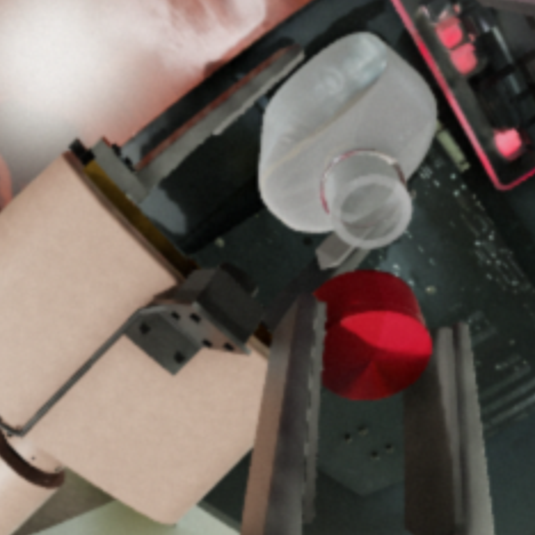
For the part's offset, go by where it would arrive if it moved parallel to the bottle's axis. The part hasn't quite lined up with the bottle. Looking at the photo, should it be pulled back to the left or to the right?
It should be pulled back to the right.
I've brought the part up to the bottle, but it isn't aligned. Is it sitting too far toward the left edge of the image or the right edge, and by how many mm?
The left edge, 11.5 mm
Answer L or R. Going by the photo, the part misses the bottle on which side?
L
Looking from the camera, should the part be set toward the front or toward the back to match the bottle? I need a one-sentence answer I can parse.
It should be set toward the front.
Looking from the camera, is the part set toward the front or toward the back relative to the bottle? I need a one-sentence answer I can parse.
It is set toward the back.
